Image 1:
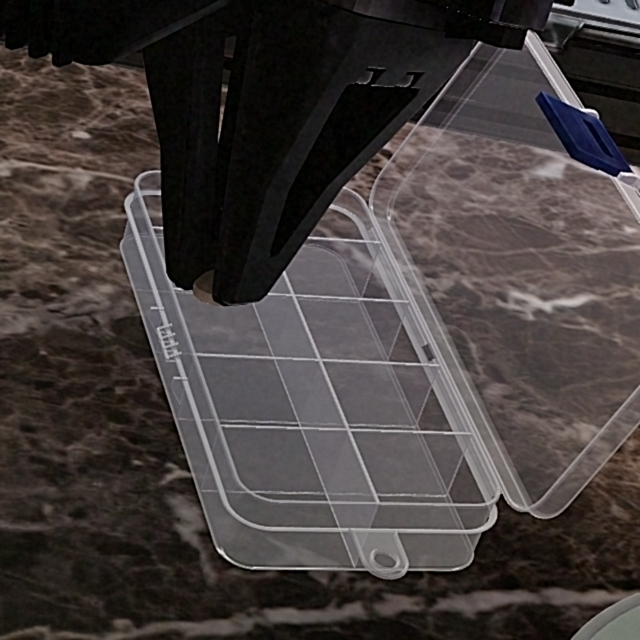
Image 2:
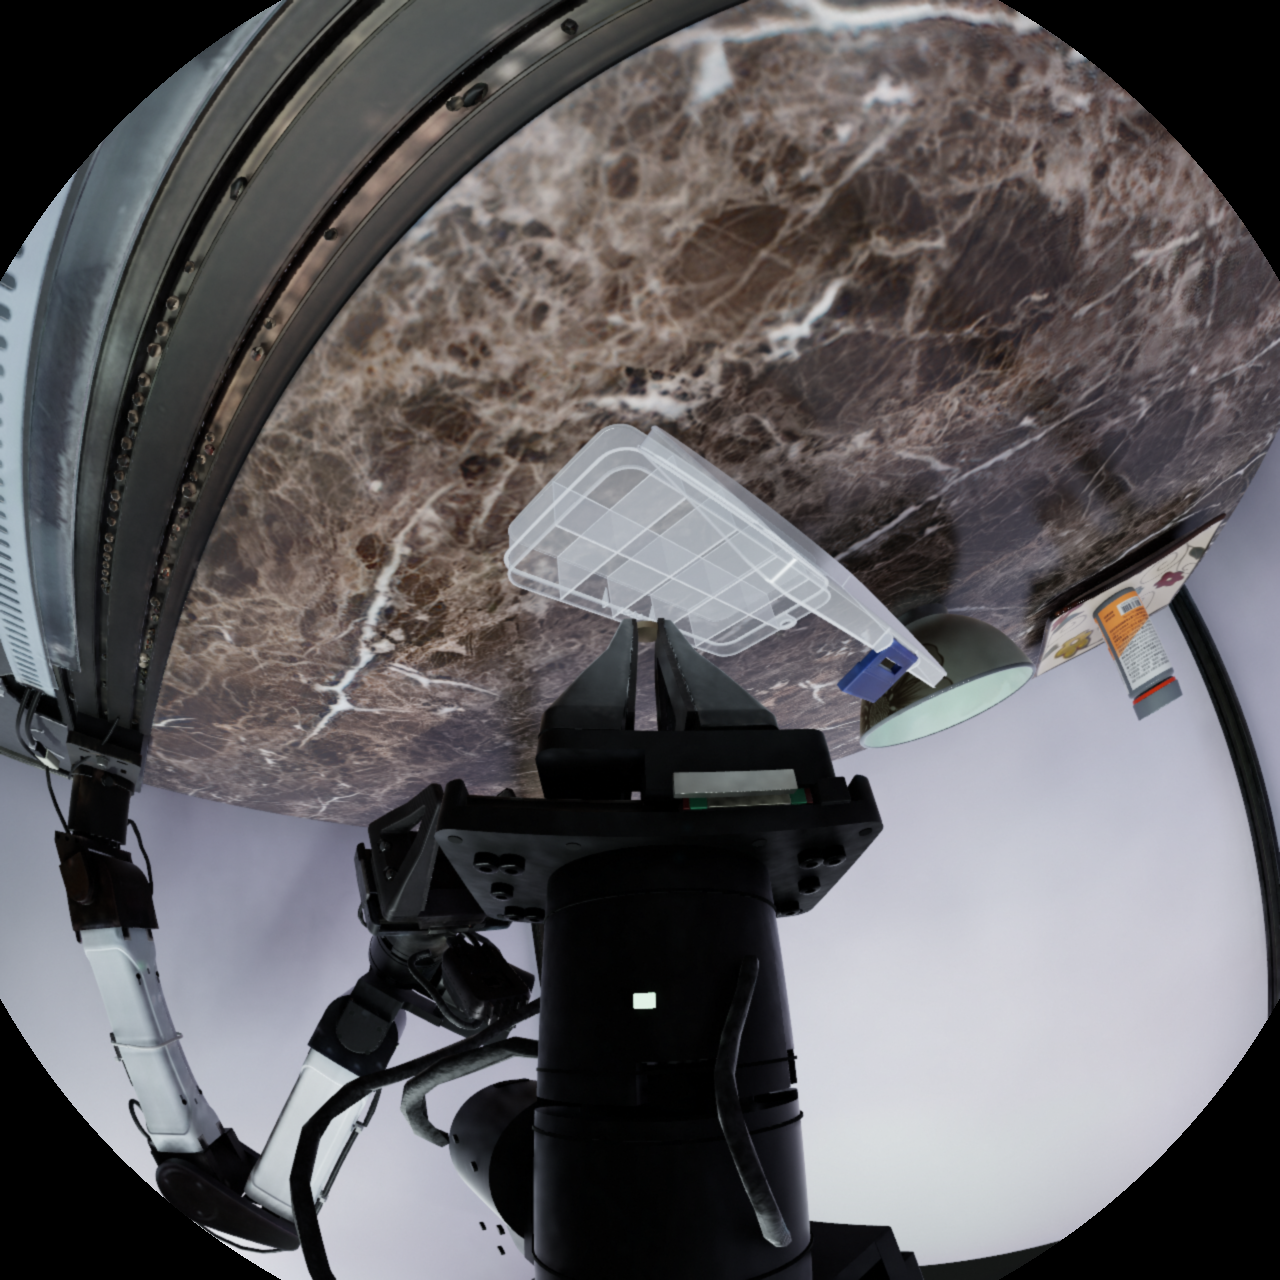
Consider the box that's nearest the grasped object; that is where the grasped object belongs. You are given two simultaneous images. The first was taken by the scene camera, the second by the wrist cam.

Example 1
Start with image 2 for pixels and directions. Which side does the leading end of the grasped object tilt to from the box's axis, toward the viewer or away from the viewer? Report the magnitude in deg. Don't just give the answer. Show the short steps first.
Leading end at (646, 625)
10 mm back along its center line: (646, 648)
If it were straight, that would be at (650, 647)
The difference has a component of 0.3 px toward the viewer
At about 1.22 px/mm, that's 0.3 / 1.22 = 0.2 mm
Its rear end leans asin(0.2 / 10) = 1° that way, so its leading end points away from the viewer
=> away, 1°
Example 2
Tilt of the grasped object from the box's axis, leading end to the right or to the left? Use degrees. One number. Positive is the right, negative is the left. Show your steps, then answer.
Leading end at (646, 625)
10 mm back along its center line: (646, 648)
If it were straight, that would be at (650, 647)
The difference has a component of 4.0 px to the left
At about 2.67 px/mm, that's 4.0 / 2.67 = 1.5 mm
Its rear end leans asin(1.5 / 10) = 9° that way, so its leading end points to the right
=> 9
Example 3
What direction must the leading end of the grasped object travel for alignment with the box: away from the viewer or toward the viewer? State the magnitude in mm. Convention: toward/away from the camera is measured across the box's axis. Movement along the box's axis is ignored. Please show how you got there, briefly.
Image 2: leading end at (646, 625), box at (663, 607)
Image 1: leading end at (217, 298), box at (245, 323)
Let g be the gap along the axis, d the offset away from image 2's camera, and s the offset to the right in image 2
s ≈ -7.7 mm
In image 2 it looks 5.2 mm out along the axis: 0.85 g + 0.52 d + 0.01 s = 5.2
In image 1 it looks 3.9 mm out along the axis: 0.82 g - 0.55 d - 0.15 s = 3.9
Solving: g = 4.8 mm, d = 2.2 mm
=> toward, 2.2 mm
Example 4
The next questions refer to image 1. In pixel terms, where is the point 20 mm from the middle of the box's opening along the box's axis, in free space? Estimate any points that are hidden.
(265, 255)
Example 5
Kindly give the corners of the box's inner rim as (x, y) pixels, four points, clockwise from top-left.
(173, 289), (292, 296), (318, 358), (195, 353)
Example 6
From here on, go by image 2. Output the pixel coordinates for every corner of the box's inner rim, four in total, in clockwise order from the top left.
(614, 617), (669, 578), (712, 597), (657, 632)
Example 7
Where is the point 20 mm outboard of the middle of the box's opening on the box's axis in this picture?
(673, 653)
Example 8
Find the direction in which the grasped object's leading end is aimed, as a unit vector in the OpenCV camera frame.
[-0.01, -0.88, 0.48]
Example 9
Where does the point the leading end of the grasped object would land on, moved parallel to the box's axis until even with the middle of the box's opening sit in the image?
(644, 614)
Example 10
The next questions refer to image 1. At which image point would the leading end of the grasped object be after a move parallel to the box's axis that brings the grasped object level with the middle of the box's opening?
(212, 314)
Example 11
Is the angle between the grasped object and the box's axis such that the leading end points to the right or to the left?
right
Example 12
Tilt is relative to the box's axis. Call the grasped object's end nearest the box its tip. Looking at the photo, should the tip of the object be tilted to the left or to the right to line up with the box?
To the left.
